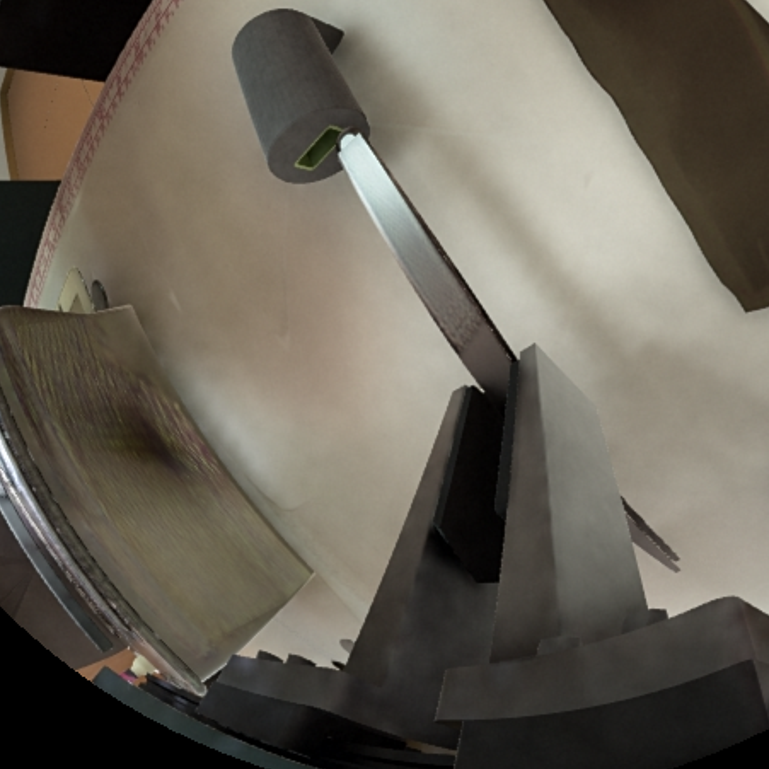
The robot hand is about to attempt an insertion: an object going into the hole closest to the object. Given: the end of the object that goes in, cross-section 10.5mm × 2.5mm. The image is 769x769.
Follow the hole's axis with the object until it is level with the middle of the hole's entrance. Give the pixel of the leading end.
[340, 127]

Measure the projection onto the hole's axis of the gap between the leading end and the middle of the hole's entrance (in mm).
1.3

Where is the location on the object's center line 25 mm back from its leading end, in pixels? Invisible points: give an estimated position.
[391, 209]

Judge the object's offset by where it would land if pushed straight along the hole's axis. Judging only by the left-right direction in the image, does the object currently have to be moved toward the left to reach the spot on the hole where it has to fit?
Yes

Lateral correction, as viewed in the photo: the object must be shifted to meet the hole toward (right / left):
Left

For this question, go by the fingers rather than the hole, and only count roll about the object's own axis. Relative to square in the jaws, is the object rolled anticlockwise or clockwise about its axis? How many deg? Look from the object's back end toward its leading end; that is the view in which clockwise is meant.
1° anticlockwise

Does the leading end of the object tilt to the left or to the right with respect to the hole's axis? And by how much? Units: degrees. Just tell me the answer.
4° left

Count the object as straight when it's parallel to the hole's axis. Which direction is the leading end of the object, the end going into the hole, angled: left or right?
left

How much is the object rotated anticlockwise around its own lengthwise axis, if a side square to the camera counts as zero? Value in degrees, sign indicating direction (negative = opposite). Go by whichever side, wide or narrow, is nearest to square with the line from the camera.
25

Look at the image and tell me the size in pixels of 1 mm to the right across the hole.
3.7

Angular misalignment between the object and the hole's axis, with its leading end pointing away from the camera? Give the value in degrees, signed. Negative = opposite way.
-8

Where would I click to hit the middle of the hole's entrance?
[320, 148]

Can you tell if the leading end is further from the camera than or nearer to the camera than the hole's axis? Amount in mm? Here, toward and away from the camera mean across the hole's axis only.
4.5 mm nearer

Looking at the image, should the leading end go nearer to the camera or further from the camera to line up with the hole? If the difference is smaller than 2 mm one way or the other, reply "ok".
Further

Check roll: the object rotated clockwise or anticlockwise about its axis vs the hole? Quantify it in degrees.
2° clockwise
